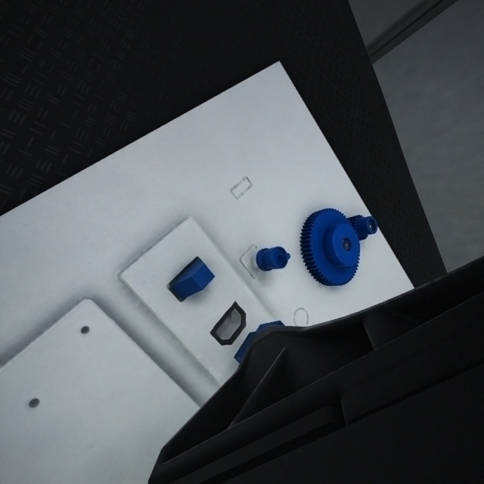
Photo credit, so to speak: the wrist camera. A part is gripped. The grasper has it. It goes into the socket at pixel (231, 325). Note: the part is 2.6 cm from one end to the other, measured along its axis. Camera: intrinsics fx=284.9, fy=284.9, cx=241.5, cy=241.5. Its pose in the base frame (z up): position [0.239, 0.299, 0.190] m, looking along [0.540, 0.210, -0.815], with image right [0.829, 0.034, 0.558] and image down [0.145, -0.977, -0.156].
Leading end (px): [246, 349]
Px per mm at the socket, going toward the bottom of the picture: 1.8
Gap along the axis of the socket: 12.7 mm
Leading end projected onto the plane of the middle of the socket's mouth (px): [234, 346]

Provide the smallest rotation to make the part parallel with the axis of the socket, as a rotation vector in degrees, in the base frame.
[12, 0, 0]

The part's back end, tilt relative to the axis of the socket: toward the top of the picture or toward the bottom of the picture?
Up

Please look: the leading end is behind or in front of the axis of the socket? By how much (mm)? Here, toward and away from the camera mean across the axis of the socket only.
4.8 mm behind

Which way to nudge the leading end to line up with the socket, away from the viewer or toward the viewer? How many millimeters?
4.8 mm toward

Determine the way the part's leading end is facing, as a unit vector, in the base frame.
[0.00, -0.20, -0.98]

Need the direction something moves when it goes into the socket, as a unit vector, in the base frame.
[0.00, 0.00, -1.00]
